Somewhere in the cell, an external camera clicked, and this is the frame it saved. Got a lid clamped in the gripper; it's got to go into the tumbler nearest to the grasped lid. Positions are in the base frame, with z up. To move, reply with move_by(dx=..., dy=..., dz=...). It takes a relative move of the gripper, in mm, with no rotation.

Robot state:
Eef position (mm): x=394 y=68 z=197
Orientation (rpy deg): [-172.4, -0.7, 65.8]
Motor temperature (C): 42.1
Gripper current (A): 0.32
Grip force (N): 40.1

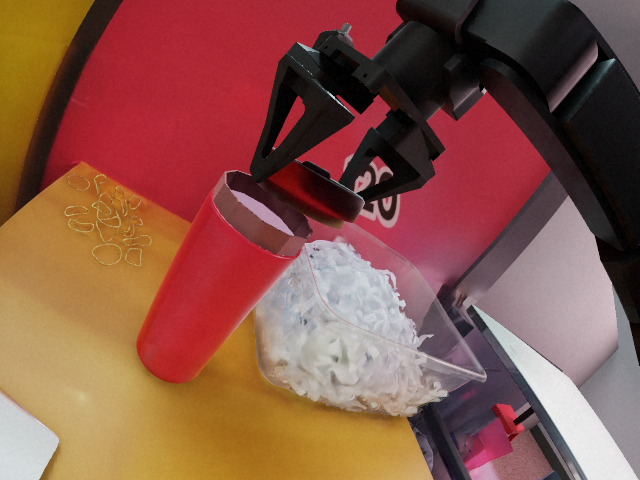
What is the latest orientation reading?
[-172.4, -0.7, 65.8]
